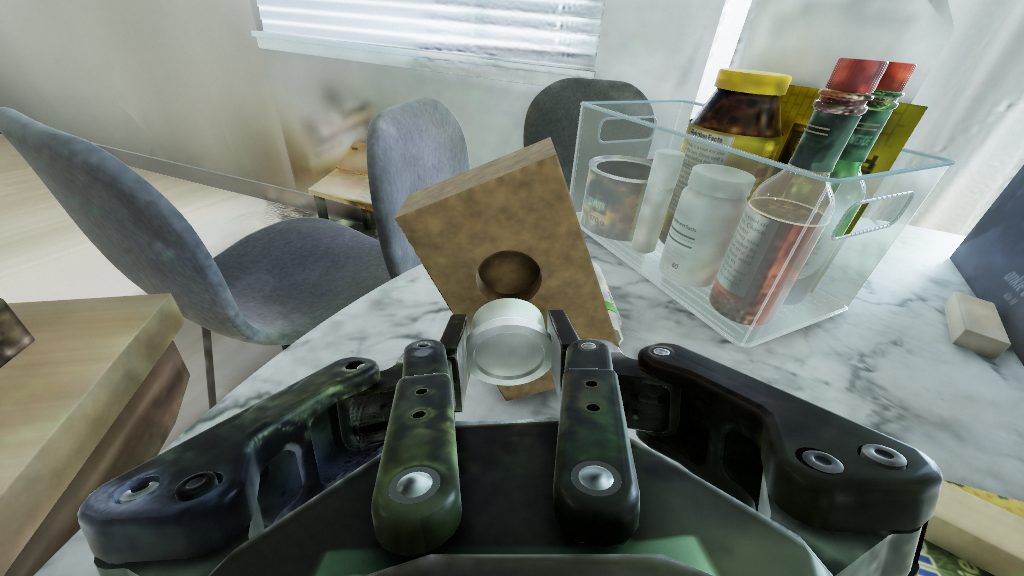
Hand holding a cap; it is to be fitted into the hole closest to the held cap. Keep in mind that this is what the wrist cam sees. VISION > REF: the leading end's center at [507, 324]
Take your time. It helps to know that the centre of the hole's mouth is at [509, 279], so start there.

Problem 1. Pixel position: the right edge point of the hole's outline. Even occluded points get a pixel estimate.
[541, 279]

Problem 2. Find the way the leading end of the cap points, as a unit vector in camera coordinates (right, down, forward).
[-0.04, -0.64, 0.77]

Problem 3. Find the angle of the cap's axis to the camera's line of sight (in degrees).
45°

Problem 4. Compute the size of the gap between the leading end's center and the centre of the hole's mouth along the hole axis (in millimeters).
33.2 mm

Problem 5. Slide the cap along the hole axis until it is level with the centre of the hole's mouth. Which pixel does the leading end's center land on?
[508, 279]

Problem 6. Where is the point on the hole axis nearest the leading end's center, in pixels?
[509, 324]

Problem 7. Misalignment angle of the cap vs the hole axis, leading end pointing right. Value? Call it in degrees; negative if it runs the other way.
-2

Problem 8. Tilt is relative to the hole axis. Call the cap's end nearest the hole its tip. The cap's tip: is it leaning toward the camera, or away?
toward

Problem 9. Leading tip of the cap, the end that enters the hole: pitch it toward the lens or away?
Away

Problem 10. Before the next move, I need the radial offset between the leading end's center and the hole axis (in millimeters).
0.5 mm
